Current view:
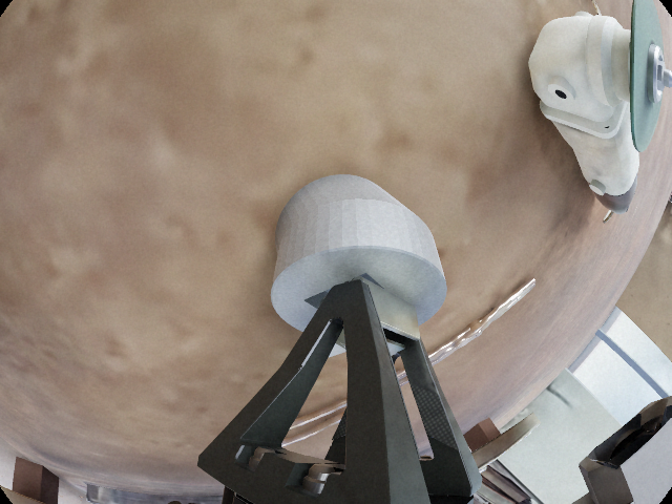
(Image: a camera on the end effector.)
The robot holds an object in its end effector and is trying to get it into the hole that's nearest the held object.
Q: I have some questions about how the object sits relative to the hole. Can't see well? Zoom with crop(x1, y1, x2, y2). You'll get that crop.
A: crop(240, 170, 460, 390)
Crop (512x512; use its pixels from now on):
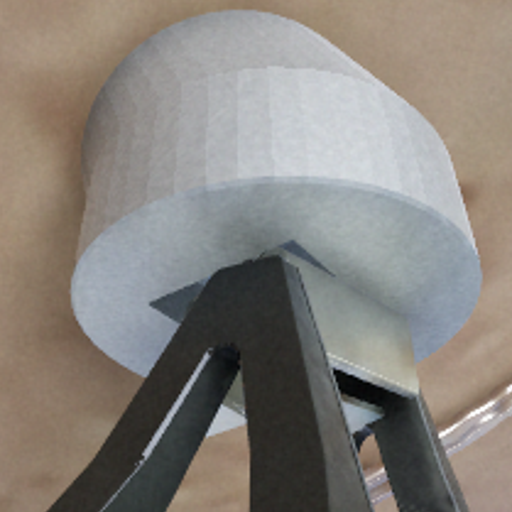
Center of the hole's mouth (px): (277, 319)
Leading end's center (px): (297, 305)
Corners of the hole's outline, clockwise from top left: (146, 303), (293, 239), (397, 330), (266, 376)
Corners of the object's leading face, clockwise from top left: (185, 300), (282, 240), (403, 308), (308, 354)
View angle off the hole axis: 59°
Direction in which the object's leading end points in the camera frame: [0.02, -0.76, 0.65]
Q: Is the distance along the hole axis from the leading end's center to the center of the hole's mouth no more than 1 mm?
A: Yes
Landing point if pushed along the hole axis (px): (297, 302)
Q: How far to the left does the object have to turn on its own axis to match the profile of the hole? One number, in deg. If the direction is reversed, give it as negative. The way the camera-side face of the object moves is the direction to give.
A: -11
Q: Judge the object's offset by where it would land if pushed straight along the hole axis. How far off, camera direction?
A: 5.5 mm too close to the camera.
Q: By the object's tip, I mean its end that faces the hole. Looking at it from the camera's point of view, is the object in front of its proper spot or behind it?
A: front
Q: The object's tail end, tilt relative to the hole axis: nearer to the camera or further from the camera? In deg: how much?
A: Further, 1°
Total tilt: 1°
